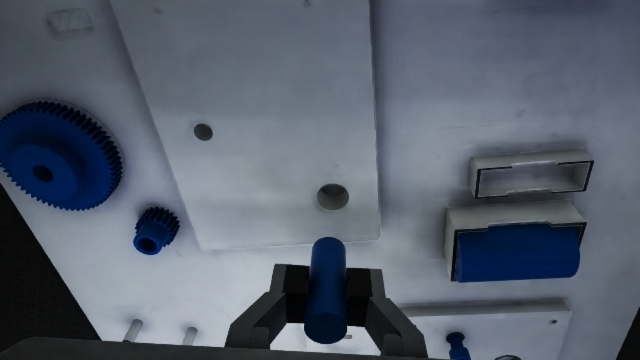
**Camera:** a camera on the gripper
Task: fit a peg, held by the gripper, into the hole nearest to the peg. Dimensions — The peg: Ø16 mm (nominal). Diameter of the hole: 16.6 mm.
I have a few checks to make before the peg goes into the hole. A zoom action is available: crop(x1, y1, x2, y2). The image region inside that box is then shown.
crop(210, 90, 480, 360)
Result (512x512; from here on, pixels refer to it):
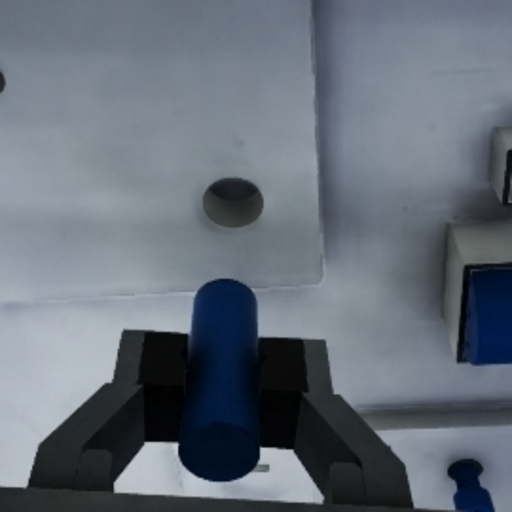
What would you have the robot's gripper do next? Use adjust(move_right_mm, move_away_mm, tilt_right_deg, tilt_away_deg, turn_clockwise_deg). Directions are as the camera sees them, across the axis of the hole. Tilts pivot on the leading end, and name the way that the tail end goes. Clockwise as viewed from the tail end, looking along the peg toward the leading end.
adjust(0.9, -9.9, 0, 6, 0)
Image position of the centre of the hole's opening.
(232, 203)
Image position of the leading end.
(225, 304)
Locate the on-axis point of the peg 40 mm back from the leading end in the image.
(220, 421)
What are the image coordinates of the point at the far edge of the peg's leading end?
(224, 329)
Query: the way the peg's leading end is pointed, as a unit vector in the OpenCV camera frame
[0.05, -0.44, 0.90]
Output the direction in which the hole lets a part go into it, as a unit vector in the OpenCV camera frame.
[0.05, -0.54, 0.84]
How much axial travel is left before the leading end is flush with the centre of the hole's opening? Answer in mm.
29.9 mm
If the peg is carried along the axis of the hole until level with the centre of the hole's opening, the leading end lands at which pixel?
(228, 232)
